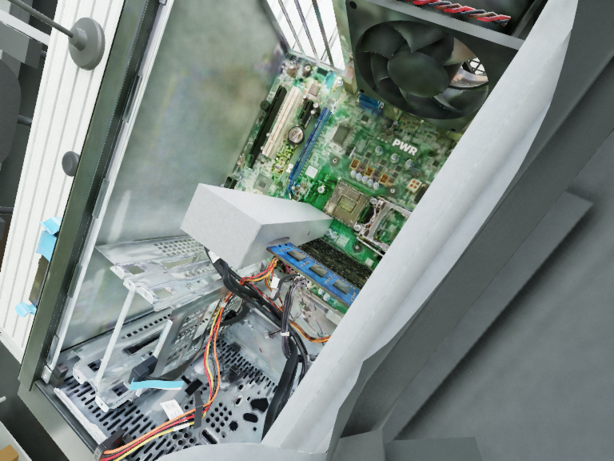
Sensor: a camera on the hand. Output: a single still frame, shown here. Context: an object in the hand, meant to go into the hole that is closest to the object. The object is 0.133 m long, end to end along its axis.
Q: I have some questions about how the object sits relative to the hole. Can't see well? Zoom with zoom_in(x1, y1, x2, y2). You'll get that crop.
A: zoom_in(240, 190, 410, 360)
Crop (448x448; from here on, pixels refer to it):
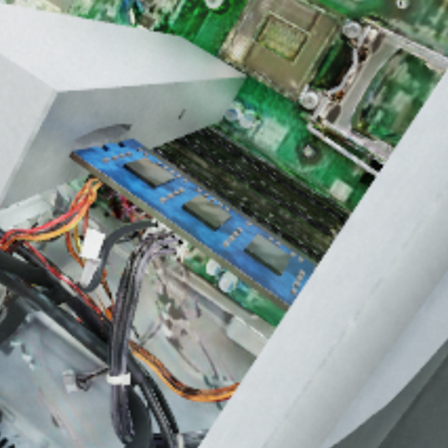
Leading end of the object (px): x=104, y=146
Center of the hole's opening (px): x=104, y=135
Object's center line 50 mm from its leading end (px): x=299, y=281
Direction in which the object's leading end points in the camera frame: [-0.81, -0.52, 0.27]
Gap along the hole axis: 1.5 mm
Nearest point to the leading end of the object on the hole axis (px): x=109, y=138
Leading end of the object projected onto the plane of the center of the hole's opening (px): x=99, y=143
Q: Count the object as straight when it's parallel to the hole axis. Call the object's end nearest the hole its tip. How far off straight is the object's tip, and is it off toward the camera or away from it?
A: 3°, away from the camera
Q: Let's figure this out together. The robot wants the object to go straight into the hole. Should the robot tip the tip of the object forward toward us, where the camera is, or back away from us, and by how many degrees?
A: Forward toward us, 3 degrees.
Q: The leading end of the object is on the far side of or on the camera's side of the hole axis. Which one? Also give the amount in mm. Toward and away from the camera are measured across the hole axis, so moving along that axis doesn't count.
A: Camera's side, 0.1 mm
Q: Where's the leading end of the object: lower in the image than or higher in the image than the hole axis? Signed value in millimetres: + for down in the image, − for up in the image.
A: 2.1
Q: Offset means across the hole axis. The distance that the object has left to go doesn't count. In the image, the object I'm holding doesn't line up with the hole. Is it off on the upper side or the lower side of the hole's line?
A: lower
